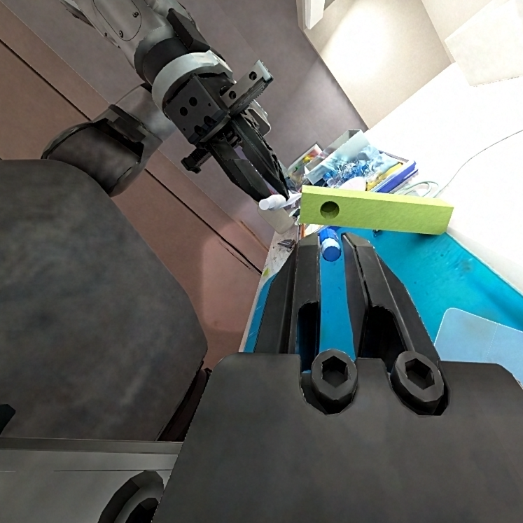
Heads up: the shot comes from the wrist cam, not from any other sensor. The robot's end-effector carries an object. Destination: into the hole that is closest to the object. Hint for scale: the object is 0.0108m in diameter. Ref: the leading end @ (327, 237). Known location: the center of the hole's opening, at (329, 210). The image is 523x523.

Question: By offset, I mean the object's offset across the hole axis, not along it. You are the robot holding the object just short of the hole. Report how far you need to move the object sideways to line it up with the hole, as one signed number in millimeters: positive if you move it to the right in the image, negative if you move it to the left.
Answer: +5.1 mm
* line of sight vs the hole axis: 22 deg
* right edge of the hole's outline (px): (339, 207)
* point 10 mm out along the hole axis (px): (331, 216)
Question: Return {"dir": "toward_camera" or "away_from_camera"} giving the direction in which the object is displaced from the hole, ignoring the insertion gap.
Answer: {"dir": "away_from_camera"}
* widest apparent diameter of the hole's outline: 20 px
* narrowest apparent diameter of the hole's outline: 18 px
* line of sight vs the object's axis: 22 deg
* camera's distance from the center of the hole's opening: 14.1 cm
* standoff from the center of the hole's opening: 27.7 mm
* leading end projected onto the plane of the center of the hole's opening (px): (323, 217)
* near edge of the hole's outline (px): (327, 201)
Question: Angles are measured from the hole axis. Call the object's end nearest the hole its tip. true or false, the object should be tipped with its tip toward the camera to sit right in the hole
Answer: true
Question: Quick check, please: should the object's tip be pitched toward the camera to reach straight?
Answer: Yes
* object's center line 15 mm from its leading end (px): (330, 249)
